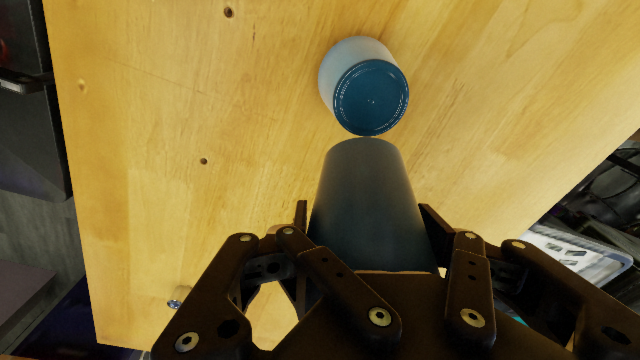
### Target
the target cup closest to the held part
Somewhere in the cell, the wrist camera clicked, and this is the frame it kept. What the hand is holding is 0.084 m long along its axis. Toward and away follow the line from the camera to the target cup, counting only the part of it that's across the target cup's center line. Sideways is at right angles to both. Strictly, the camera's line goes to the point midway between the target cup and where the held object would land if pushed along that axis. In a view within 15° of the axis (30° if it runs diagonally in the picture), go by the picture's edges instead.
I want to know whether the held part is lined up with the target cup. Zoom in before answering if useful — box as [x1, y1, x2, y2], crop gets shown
[190, 0, 530, 340]
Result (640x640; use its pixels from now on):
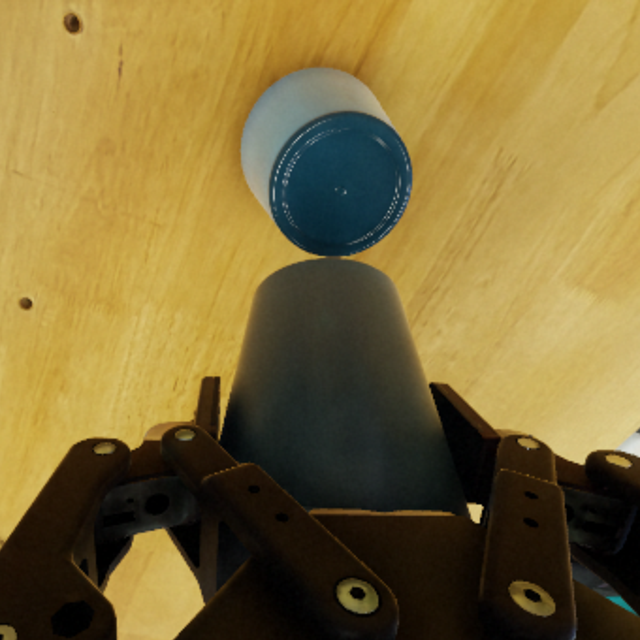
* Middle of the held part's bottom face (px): (323,301)
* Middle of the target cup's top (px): (341,191)
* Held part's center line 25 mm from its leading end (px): (325,359)
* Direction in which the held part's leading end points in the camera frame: [0.06, -0.86, 0.50]
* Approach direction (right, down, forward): [0.00, -0.53, 0.85]
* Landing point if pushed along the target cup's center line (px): (316,278)
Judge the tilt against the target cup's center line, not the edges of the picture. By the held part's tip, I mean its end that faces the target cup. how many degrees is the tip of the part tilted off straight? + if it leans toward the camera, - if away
+24°
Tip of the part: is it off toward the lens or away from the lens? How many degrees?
Toward the lens, 24°
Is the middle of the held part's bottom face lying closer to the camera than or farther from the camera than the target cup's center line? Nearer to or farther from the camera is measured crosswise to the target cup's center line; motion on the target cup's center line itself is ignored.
Farther
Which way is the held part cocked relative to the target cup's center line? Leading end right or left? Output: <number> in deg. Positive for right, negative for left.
16
